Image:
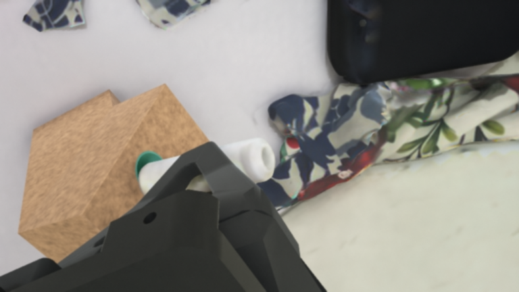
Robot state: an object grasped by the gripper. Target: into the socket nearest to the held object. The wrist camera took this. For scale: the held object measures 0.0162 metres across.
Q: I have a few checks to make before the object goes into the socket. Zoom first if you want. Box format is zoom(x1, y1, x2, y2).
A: zoom(70, 80, 270, 280)
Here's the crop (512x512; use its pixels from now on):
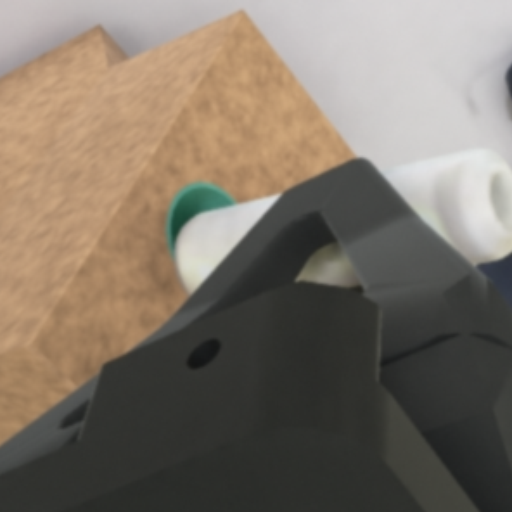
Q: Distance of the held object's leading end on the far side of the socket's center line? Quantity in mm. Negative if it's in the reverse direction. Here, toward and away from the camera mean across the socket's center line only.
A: -7.7
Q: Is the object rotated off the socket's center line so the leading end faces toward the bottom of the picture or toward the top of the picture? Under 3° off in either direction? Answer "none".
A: Up
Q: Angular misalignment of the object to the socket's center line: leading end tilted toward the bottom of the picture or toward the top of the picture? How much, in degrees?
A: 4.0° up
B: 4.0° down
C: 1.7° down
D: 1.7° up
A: A
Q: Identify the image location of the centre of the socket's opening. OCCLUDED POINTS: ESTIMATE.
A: (212, 241)
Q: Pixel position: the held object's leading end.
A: (200, 263)
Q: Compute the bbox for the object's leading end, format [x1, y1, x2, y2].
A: [168, 220, 231, 307]
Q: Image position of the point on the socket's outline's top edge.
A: (195, 187)
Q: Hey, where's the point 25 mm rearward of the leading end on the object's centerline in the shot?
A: (320, 238)
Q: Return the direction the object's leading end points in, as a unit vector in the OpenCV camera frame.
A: [-0.85, 0.19, 0.48]
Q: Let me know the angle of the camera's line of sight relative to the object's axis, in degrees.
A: 47.3
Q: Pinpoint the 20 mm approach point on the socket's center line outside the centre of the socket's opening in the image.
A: (301, 212)
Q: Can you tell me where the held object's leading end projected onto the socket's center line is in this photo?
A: (225, 236)
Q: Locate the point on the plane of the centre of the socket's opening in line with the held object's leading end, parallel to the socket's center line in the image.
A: (187, 268)
